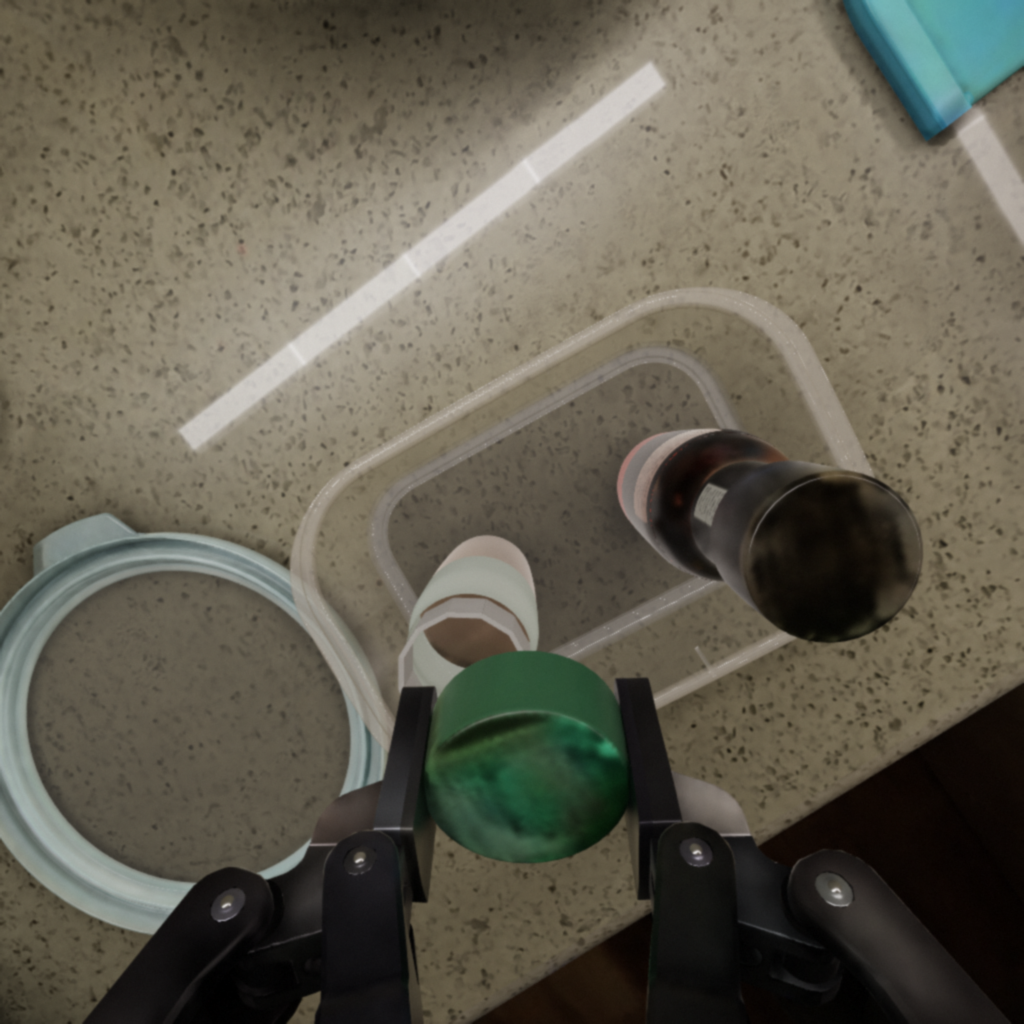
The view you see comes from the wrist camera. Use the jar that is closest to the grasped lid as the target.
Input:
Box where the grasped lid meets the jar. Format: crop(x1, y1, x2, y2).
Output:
crop(320, 500, 700, 880)
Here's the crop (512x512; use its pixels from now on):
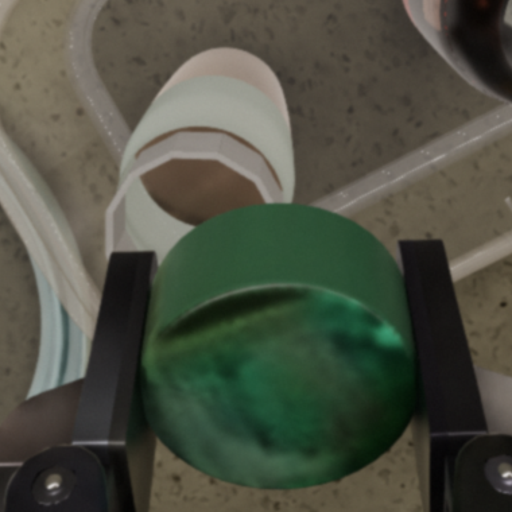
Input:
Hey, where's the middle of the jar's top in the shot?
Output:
(193, 237)
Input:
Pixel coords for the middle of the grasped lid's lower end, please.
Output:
(278, 306)
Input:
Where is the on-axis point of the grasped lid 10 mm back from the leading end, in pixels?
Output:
(278, 355)
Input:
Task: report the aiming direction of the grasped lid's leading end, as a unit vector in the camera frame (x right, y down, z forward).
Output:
[0.02, -0.44, 0.90]
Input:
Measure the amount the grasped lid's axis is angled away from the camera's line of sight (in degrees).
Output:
44
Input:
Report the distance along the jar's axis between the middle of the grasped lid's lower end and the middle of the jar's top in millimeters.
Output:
33.1 mm
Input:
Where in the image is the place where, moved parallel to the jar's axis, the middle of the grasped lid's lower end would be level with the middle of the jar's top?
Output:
(279, 228)
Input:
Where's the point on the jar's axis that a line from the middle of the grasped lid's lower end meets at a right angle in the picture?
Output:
(172, 317)
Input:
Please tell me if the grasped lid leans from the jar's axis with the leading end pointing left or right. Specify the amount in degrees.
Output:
3 degrees left
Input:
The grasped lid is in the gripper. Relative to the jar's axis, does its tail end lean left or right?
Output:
right
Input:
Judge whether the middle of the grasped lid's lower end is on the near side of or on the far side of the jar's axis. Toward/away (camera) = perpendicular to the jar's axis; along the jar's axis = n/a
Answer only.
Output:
near side
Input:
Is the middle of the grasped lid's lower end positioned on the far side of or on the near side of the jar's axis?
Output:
near side
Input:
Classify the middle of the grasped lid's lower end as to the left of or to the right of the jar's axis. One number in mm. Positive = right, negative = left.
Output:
16.7
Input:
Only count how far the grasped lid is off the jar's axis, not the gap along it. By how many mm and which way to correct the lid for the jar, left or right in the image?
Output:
16.7 mm left
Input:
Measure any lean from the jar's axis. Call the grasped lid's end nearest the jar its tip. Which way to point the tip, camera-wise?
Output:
Away from the camera.
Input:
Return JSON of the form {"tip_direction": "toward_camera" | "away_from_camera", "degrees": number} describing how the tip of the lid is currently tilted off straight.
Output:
{"tip_direction": "toward_camera", "degrees": 18}
